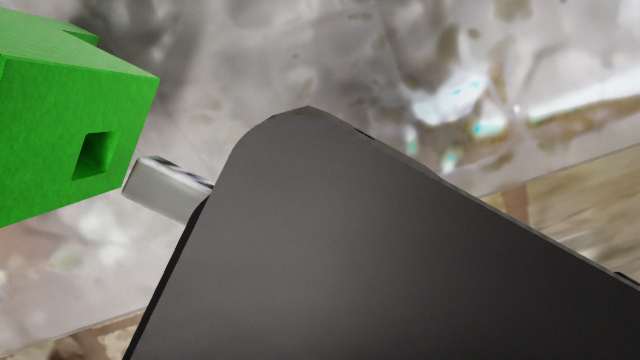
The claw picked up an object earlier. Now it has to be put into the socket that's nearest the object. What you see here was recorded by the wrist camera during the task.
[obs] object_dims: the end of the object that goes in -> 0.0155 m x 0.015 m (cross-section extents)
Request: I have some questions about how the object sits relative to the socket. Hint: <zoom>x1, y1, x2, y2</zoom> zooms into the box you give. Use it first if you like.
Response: <zoom>40, 80, 200, 240</zoom>
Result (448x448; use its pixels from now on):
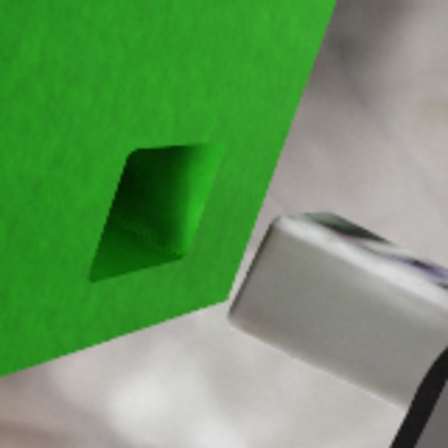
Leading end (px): (273, 262)
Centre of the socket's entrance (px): (160, 208)
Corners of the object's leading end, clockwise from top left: (272, 211), (323, 205), (274, 307), (219, 326)
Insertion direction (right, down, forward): [-0.90, -0.44, 0.00]
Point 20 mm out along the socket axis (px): (311, 282)
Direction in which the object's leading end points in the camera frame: [-0.89, -0.45, -0.11]
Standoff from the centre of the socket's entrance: 13.7 mm
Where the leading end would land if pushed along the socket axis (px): (172, 212)
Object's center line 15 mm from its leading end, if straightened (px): (384, 317)

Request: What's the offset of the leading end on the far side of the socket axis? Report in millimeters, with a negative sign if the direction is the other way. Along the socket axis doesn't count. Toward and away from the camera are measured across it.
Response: 2.8

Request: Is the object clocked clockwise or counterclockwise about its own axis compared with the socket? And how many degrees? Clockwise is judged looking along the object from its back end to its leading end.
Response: Clockwise, 8 deg

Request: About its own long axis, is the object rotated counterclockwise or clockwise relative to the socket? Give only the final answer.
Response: Clockwise

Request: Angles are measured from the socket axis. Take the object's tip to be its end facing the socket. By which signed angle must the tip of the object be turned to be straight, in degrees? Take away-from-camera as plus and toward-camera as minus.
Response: +7°

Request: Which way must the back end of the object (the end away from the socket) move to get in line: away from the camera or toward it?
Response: Toward it

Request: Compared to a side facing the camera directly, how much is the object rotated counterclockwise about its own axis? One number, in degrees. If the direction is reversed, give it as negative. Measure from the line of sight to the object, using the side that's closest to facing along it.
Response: 16
